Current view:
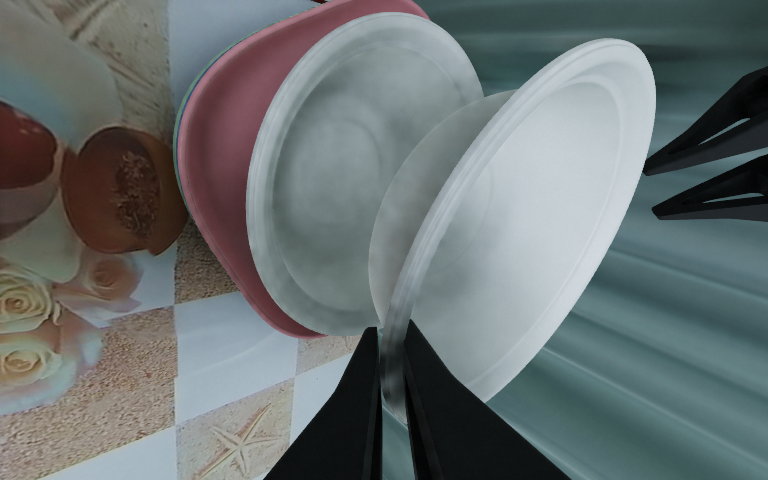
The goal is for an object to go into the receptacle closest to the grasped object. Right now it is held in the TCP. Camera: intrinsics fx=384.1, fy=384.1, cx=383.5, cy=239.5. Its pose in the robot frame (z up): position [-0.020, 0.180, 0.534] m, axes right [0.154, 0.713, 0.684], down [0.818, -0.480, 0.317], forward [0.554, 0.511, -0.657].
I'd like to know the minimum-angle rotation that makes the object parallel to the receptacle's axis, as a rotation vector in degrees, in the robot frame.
[-4, -7, 0]
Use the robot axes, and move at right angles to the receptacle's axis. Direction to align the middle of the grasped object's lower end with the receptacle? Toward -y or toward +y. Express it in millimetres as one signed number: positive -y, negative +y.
4
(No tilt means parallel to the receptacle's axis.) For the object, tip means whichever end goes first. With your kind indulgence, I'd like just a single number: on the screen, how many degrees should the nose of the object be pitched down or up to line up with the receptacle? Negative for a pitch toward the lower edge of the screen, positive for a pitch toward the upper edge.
-8°
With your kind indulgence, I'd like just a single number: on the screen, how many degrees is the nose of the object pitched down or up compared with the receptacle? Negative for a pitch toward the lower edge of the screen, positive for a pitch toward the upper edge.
+8°
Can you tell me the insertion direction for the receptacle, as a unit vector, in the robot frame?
[0.00, 0.00, -1.00]
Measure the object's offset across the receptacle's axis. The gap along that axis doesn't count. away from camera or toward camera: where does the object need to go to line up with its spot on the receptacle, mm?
toward camera, 6 mm
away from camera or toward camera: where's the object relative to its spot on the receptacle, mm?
away from camera, 6 mm
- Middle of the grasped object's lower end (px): (446, 213)
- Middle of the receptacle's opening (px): (401, 194)
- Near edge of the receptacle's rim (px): (273, 150)
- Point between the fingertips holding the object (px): (389, 339)
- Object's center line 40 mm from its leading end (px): (532, 260)
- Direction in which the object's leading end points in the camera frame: [-0.64, -0.45, 0.63]
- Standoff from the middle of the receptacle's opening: 22 mm
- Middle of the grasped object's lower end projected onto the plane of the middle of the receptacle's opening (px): (408, 200)
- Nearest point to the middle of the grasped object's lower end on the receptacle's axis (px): (440, 207)
